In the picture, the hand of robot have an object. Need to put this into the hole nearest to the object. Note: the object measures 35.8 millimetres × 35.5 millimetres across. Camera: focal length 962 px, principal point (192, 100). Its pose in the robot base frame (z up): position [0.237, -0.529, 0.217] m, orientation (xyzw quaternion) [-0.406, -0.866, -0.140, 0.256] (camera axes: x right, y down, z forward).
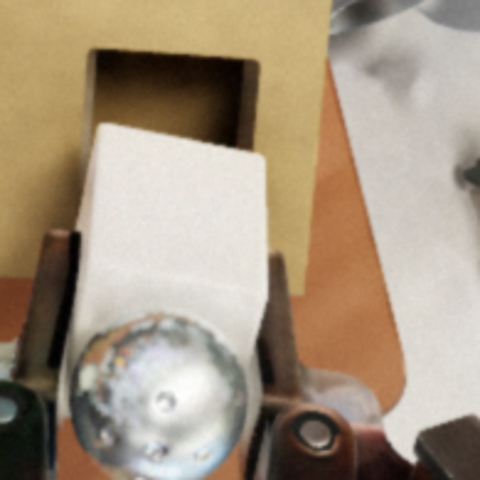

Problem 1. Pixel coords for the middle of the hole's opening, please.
(168, 139)
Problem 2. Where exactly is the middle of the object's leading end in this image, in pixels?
(164, 214)
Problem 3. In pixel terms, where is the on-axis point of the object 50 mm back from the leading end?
(161, 335)
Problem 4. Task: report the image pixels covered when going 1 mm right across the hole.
4.7
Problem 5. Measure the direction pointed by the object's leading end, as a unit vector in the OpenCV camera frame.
[-0.02, -0.28, 0.96]
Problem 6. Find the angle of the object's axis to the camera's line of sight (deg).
23 deg
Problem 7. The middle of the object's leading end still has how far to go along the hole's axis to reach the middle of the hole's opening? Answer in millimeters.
Unclear when looking along the axis: about 0 to 13 mm. A look from the side would settle it.
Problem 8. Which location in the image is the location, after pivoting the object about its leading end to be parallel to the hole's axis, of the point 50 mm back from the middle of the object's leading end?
(167, 286)
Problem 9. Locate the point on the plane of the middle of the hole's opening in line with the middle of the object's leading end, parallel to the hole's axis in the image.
(164, 210)
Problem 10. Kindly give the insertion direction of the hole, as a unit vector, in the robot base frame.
[-0.40, 0.35, -0.85]
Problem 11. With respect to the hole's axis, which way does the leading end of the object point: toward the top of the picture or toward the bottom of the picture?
Up
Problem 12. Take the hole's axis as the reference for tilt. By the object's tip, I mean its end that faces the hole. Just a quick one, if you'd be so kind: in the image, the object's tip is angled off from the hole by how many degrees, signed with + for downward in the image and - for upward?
-10°
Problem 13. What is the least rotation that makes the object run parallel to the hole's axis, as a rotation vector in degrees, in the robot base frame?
[5, -7, -5]
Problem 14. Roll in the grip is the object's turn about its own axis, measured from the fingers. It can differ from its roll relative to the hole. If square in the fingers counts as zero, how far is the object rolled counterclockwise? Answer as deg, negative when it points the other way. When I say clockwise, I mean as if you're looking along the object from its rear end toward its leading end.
-7
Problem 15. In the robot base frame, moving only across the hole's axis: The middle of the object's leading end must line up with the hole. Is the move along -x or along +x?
-x
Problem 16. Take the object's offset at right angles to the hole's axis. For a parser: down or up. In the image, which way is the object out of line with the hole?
down
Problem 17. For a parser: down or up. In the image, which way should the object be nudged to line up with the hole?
up
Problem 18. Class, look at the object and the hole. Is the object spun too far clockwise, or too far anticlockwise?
clockwise
